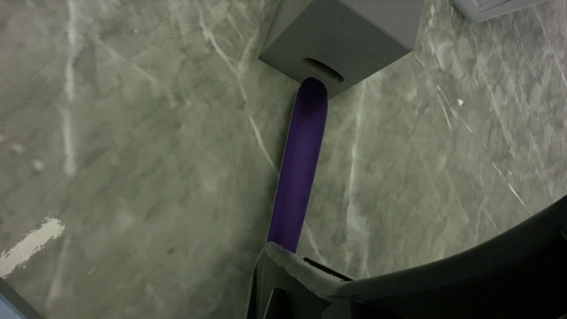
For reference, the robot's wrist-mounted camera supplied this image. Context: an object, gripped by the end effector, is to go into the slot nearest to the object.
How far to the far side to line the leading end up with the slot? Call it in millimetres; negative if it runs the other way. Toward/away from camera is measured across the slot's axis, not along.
-2.6
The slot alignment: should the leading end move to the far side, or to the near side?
near side
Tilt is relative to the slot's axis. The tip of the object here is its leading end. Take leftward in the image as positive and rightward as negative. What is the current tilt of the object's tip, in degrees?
4°
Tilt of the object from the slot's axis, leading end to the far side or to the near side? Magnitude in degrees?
6° to the far side
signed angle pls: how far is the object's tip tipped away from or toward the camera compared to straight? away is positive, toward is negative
+6°
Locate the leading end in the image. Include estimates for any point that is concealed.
x=316, y=80
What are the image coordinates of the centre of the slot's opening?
x=323, y=70
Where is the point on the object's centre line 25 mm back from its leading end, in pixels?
x=307, y=123
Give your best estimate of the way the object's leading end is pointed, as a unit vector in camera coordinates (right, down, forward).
[0.21, -0.87, 0.45]
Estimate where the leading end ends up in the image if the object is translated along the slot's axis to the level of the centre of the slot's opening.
x=319, y=72
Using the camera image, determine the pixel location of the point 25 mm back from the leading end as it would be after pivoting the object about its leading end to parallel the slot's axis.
x=302, y=125
